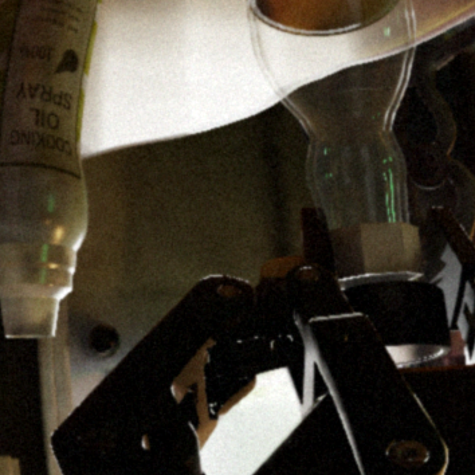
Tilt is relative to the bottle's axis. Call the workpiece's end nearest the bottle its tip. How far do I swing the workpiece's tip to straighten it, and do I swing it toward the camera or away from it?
11°, toward the camera
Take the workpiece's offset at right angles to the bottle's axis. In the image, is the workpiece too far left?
No
